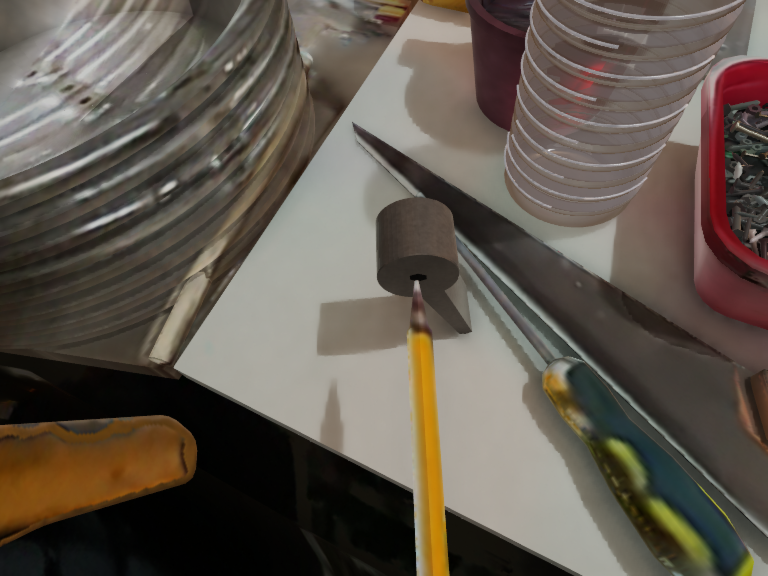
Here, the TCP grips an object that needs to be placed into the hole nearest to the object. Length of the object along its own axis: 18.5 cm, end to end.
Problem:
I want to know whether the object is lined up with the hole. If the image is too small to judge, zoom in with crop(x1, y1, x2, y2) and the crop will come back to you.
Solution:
crop(350, 180, 500, 330)
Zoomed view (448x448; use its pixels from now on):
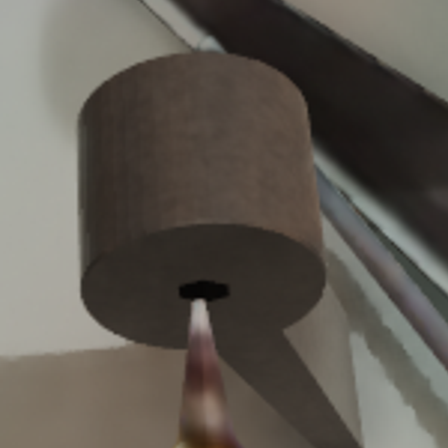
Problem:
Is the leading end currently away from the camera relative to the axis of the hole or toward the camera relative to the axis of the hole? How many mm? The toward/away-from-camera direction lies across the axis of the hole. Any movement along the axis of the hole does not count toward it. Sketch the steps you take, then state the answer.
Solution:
Leading end at (198, 302), hole at (203, 291)
Gap along the axis ≈ 14.0 mm
Pushed straight in, it lands at (192, 219)
Its miss has a component of 71.9 px toward the camera
Scale that way ≈ 3.49 px/mm
Offset = 71.9 / 3.49 = 20.6 mm
Answer: toward, 20.6 mm
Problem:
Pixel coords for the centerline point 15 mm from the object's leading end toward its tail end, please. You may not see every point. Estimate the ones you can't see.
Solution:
(203, 396)
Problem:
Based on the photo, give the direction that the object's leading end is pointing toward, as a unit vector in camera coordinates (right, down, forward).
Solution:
[-0.02, -0.87, 0.50]
